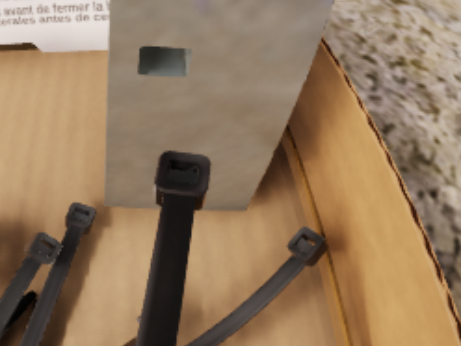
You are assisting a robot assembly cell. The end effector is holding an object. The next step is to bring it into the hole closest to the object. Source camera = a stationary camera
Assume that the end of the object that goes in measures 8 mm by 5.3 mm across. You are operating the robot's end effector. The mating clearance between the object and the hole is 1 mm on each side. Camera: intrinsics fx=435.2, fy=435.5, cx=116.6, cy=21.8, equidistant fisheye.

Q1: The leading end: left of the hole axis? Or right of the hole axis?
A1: right
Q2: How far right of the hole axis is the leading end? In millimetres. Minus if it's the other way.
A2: 2.3
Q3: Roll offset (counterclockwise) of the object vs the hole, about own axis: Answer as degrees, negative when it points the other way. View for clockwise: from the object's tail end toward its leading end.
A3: 4
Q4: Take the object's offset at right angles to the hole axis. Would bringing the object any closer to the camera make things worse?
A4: Yes
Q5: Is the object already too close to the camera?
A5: Yes
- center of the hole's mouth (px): x=164, y=62
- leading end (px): x=182, y=158
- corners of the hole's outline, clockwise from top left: x=139, y=45, x=193, y=48, x=187, y=77, x=137, y=74
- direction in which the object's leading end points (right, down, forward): [0.06, -0.57, 0.82]
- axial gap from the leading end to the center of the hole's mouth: 24.7 mm
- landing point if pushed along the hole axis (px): x=176, y=53
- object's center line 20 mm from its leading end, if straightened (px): x=187, y=285
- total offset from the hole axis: 3.1 mm
